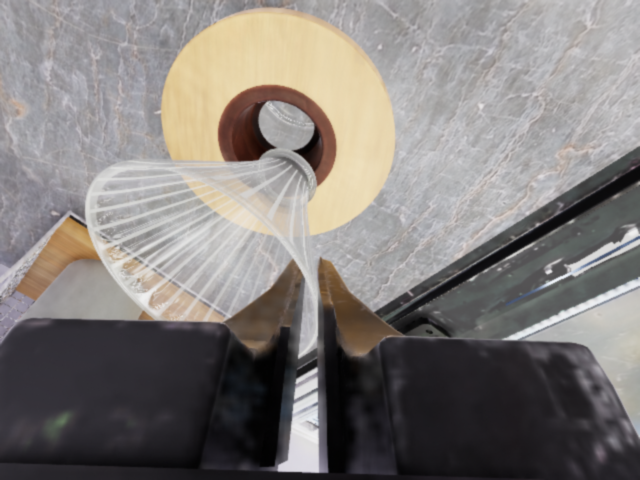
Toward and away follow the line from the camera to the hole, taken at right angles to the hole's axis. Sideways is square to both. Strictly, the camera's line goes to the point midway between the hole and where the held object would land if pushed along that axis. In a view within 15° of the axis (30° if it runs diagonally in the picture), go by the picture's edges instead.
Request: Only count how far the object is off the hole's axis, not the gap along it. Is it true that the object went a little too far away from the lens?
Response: Yes
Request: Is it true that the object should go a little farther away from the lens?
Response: No
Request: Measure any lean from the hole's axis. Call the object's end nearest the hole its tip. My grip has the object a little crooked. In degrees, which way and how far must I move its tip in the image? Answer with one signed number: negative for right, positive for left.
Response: 13.4°
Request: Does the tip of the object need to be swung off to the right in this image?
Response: No.
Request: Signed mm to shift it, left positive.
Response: 10.6 mm
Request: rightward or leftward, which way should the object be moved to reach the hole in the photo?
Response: leftward
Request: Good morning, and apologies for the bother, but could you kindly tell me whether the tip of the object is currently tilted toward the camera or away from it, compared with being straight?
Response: Toward
